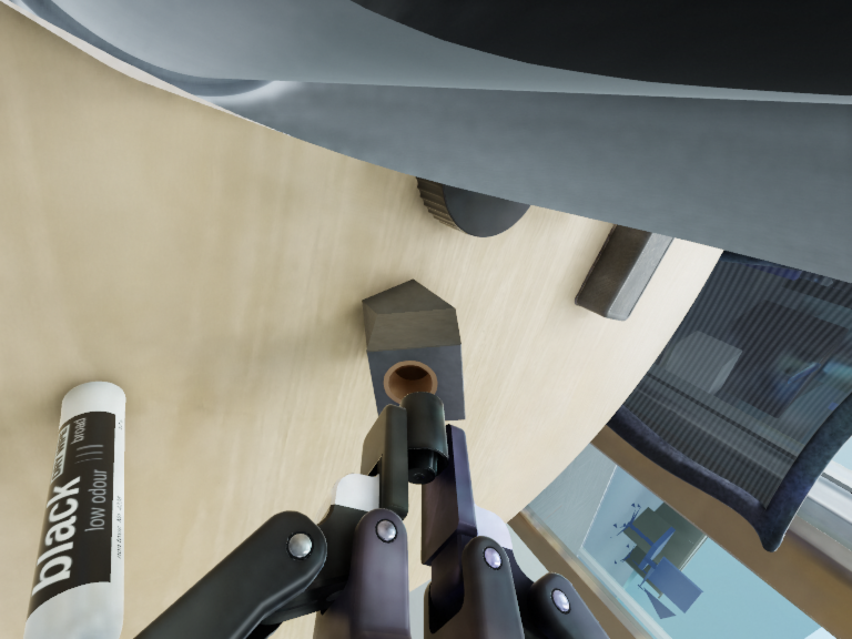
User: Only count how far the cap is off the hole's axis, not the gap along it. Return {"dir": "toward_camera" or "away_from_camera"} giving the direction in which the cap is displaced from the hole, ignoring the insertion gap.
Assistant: {"dir": "toward_camera"}

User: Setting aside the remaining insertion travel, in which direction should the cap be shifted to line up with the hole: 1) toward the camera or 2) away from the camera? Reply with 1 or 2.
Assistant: 2

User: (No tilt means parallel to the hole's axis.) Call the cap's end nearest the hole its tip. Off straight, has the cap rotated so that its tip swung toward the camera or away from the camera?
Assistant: Toward the camera

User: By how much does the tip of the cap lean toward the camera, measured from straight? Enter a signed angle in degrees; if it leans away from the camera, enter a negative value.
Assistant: 13°

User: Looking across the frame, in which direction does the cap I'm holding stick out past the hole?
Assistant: To the right.

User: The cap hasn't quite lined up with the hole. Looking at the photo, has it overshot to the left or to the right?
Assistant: It has overshot to the right.

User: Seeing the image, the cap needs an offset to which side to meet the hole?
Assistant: The left
